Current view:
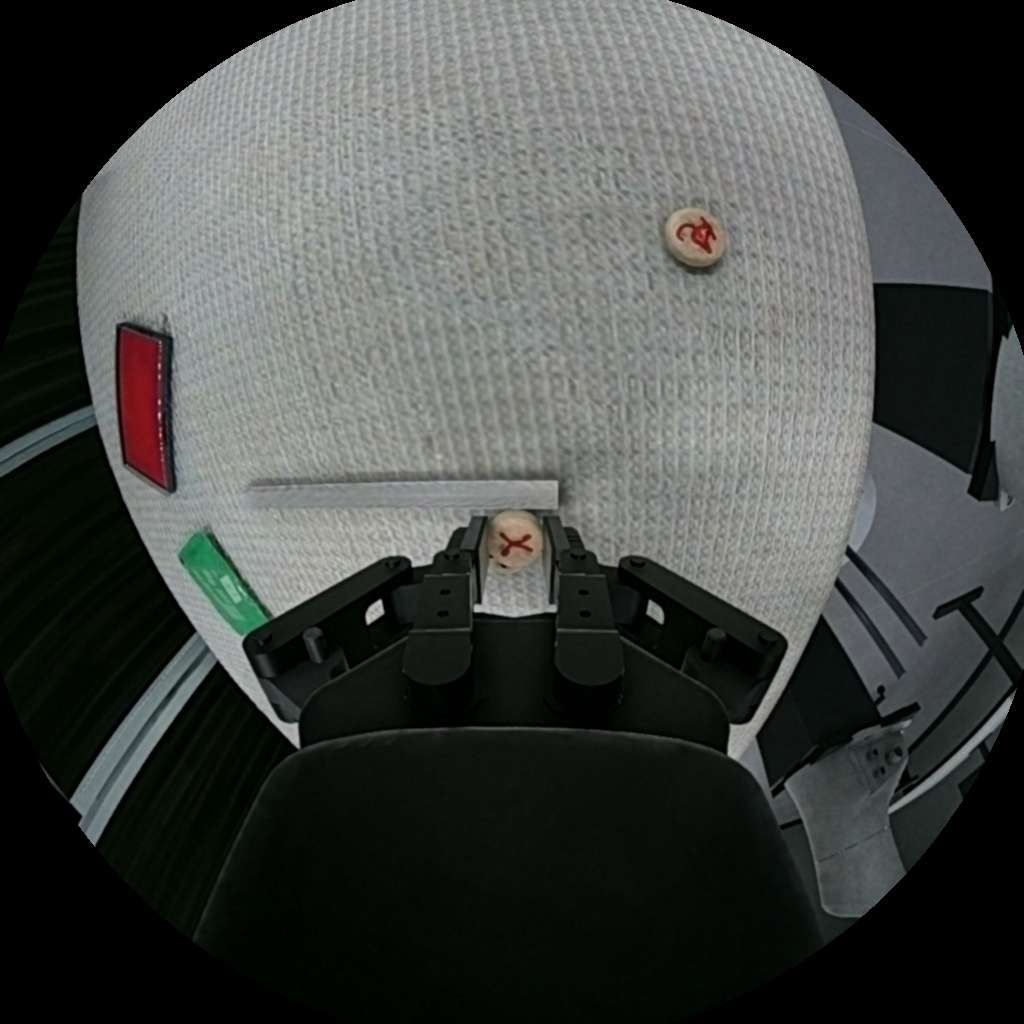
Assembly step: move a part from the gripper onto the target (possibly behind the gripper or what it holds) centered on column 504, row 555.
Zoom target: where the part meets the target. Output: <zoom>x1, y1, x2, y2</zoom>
<zoom>450, 420, 630, 600</zoom>
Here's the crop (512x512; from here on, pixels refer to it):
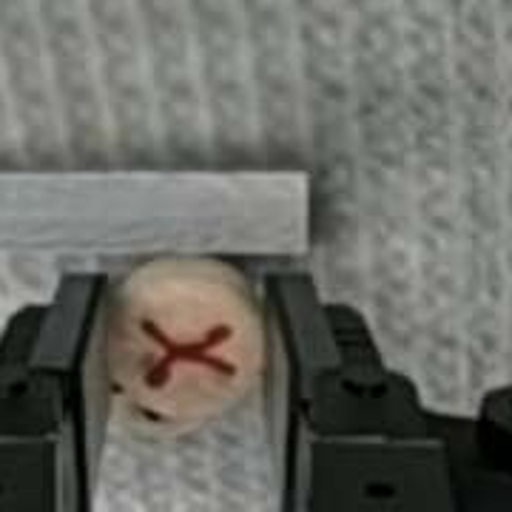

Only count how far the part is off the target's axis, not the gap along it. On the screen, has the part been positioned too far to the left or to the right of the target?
It has been positioned too far to the right.

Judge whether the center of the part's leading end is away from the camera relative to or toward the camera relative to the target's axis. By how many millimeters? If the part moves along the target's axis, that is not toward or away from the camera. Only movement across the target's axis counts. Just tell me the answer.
toward, 16.8 mm

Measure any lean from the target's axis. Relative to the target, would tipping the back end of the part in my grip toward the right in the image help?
No

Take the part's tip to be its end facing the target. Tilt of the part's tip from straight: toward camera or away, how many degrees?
Away, 6°

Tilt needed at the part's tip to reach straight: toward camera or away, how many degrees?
Toward, 6°

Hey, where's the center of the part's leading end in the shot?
[186, 320]

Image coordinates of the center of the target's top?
[154, 384]

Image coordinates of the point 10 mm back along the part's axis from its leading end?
[186, 349]

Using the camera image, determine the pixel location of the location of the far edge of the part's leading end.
[171, 384]

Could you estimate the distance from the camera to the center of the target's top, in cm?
17.7 cm

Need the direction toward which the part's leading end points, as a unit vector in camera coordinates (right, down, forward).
[0.01, -0.39, 0.92]

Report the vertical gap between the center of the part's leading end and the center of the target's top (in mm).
4.7 mm

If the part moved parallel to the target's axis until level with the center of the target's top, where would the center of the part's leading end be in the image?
[190, 305]
